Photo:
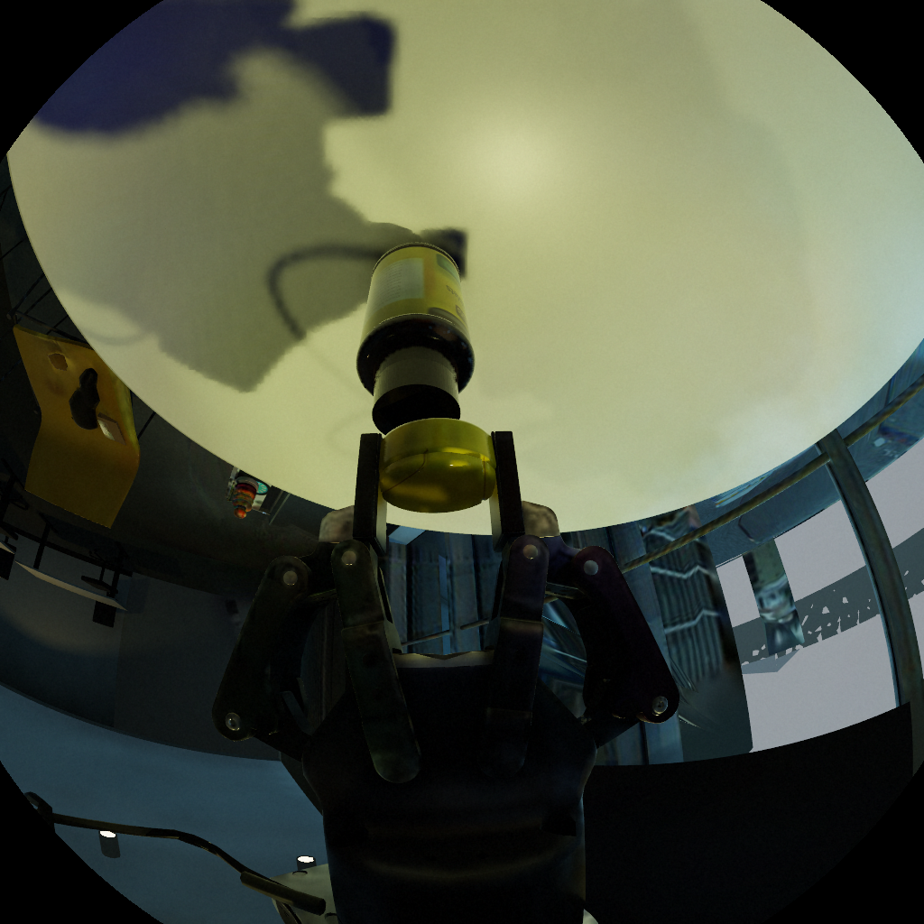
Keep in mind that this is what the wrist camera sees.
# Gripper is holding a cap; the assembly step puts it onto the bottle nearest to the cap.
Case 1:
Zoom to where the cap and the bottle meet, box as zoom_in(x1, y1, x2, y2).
zoom_in(350, 350, 540, 540)
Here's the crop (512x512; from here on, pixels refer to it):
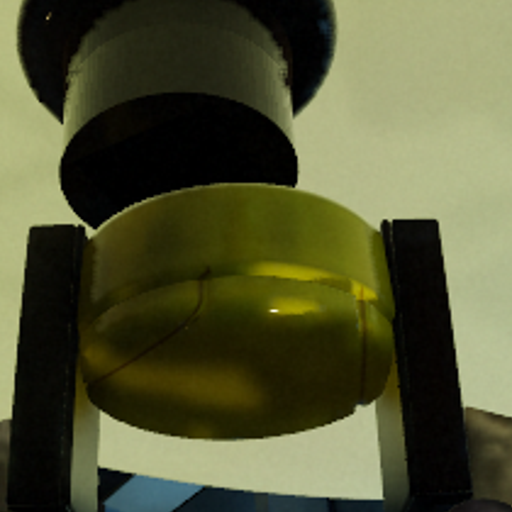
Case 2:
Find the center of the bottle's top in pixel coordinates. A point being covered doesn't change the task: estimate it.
(178, 179)
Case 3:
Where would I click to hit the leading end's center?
(233, 273)
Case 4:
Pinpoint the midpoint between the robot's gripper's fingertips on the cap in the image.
(232, 254)
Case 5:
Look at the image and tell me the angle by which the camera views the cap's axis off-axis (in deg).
59.6
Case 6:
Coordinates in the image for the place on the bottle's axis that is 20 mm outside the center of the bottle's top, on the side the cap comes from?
(179, 300)
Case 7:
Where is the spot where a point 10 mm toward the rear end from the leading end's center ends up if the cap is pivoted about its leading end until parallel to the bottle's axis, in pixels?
(236, 338)
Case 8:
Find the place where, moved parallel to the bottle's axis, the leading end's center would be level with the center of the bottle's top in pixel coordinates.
(229, 185)
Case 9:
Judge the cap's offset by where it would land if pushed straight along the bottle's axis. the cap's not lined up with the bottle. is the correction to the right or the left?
to the left
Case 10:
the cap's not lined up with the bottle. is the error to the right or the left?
to the right
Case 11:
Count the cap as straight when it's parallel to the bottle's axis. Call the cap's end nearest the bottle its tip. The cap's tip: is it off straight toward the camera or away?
Toward, by 5.4°.
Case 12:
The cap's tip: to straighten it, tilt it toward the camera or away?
Away, by 5.4°.
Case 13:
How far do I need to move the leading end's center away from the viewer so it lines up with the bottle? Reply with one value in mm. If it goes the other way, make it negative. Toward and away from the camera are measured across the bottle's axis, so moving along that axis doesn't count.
-1.6
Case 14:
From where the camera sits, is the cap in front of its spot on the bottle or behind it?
behind
